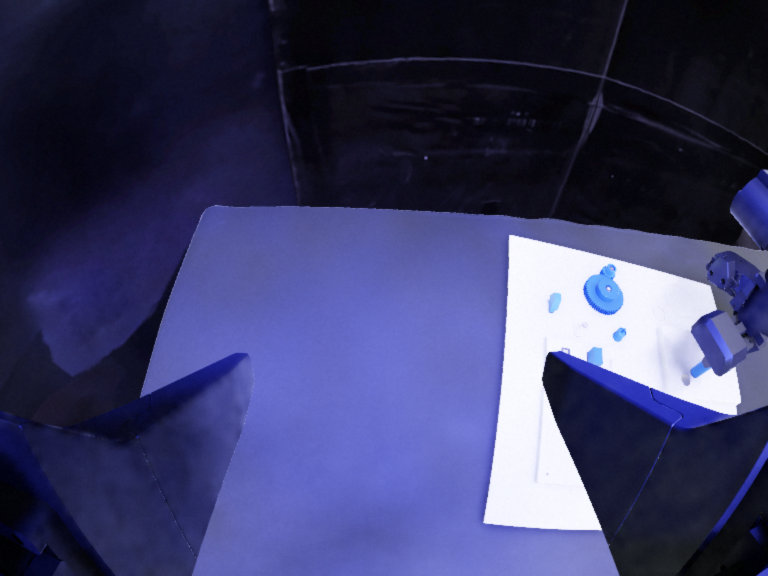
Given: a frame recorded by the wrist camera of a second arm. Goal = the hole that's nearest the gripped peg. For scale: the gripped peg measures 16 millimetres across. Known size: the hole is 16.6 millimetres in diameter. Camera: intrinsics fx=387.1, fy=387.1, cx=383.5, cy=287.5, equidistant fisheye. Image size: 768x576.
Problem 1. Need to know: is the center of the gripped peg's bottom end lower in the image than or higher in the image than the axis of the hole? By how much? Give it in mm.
higher, 1.8 mm
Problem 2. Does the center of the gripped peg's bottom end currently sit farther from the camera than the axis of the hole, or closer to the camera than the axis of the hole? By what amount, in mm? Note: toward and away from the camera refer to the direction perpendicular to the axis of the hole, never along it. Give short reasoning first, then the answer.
Leading end at (694, 372), hole at (685, 380)
Gap along the axis ≈ 10.5 mm
Pushed straight in, it lands at (689, 376)
Its miss has a component of 5.1 px farther from the camera
Scale that way ≈ 0.48 px/mm
Offset = 5.1 / 0.48 = 10.6 mm
Answer: farther, 10.6 mm
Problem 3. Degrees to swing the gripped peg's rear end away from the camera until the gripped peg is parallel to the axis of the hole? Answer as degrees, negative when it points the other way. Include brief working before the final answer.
If it were straight, the gripped peg would be seen about 49° from end-on
It's seen about 48° from end-on
Its rear end leans 49 - 48 = 1° closer to the camera, so its leading end points farther from the camera
Answer: 1
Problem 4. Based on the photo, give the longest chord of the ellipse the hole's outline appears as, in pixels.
12 px
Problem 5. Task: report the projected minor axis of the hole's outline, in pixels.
8 px
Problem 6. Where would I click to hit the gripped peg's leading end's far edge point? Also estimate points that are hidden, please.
(697, 370)
